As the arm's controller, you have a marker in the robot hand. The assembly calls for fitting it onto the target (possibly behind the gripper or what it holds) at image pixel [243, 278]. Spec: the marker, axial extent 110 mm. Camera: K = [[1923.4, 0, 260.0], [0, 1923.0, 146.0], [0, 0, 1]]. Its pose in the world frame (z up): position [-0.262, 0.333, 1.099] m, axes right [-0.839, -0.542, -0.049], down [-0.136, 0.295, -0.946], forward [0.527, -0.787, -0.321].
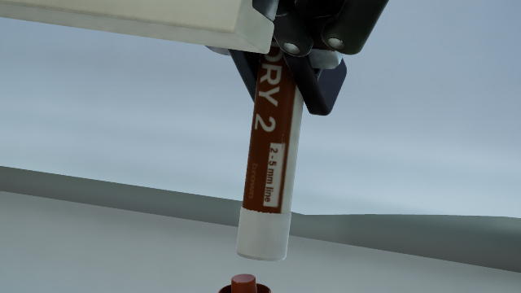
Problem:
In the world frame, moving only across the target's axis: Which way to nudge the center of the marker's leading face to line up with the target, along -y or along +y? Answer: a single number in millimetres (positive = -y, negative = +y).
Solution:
-10
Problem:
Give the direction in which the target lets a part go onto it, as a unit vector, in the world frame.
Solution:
[0.00, 0.00, -1.00]
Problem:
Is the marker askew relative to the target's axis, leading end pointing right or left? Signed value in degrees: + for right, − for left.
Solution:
-9
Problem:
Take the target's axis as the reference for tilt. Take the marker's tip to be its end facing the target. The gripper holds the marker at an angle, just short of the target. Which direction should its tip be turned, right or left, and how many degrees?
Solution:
Right, 9 degrees
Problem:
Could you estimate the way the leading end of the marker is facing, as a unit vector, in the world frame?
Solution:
[0.02, 0.25, -0.97]
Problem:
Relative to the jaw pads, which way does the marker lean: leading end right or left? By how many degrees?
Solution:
1° left
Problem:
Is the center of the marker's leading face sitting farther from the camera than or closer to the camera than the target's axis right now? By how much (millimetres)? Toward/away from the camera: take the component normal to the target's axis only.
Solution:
8 mm farther
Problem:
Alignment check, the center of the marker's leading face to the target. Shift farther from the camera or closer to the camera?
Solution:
closer
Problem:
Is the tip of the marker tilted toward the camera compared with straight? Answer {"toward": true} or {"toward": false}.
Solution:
{"toward": true}
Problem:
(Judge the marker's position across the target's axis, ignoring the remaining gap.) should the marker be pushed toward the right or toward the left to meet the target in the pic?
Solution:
toward the left
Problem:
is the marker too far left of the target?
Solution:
no
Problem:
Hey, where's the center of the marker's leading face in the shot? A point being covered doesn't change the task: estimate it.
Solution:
(260,256)
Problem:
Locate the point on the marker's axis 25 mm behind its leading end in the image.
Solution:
(268,185)
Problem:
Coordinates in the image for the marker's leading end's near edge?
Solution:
(261,260)
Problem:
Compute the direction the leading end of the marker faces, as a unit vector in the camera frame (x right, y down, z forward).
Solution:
[-0.11, 0.99, 0.12]
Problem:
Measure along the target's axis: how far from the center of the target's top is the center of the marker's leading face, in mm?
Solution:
5 mm
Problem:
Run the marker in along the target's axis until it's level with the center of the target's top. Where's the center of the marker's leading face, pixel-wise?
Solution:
(261,268)
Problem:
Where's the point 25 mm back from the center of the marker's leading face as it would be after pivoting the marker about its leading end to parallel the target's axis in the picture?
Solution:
(257,188)
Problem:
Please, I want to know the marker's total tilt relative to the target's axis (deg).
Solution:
15
